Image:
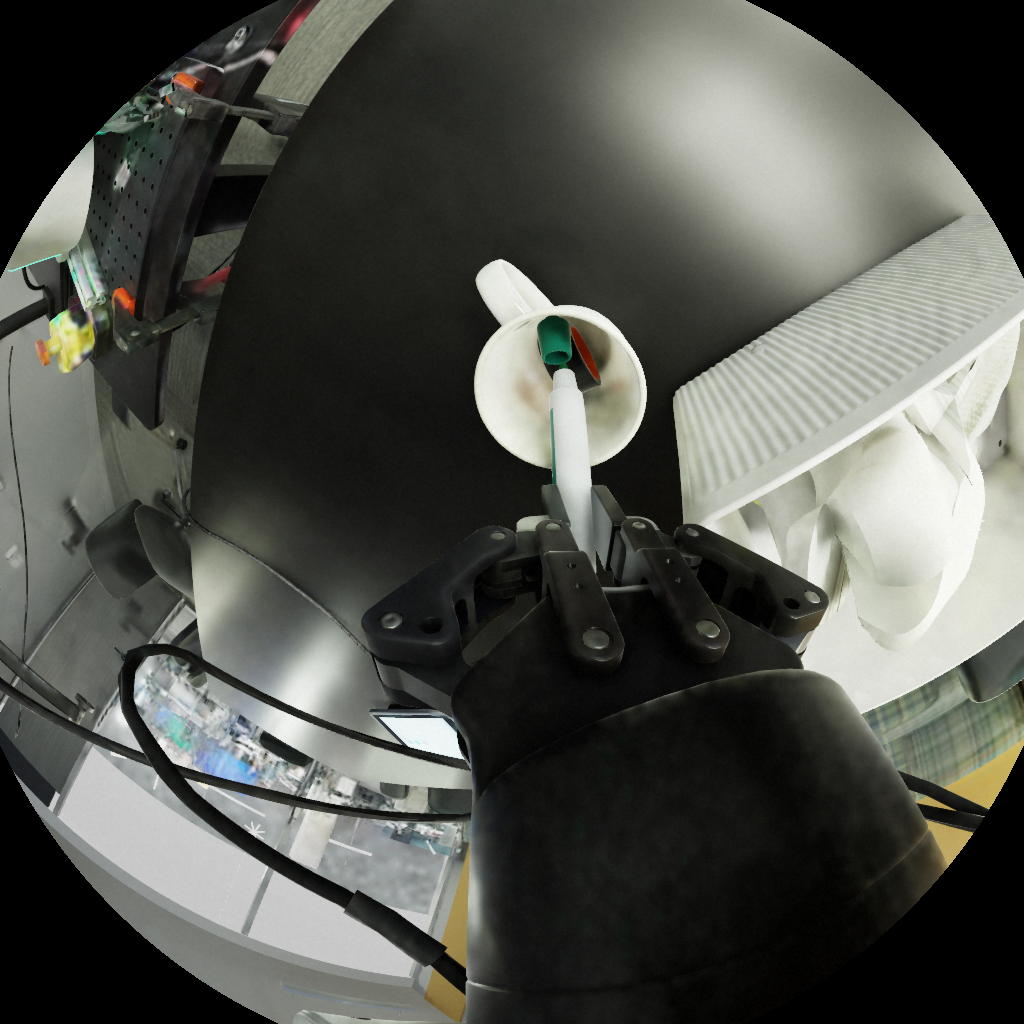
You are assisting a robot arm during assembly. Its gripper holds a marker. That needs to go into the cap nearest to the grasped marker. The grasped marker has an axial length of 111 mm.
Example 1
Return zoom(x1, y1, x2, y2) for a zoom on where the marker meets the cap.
zoom(480, 320, 620, 460)
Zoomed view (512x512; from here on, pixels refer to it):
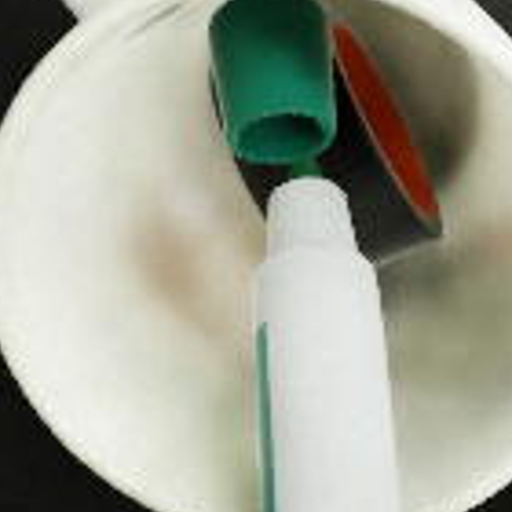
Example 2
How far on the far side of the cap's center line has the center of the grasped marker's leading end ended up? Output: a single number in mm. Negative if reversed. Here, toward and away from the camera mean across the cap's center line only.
-3.3
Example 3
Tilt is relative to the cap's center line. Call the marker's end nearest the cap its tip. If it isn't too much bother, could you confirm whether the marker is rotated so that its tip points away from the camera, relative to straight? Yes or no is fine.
Yes
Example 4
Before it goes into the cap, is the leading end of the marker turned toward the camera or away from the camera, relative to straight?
away
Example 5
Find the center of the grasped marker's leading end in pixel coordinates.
(303, 162)
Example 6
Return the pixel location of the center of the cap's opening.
(281, 138)
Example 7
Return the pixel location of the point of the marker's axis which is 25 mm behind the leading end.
(315, 301)
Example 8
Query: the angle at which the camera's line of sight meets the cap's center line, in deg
57
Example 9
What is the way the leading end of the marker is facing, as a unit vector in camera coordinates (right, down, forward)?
[0.00, -0.95, 0.30]
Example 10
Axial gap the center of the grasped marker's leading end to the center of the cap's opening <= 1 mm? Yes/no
No
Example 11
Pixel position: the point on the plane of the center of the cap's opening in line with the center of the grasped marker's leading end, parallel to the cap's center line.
(300, 125)
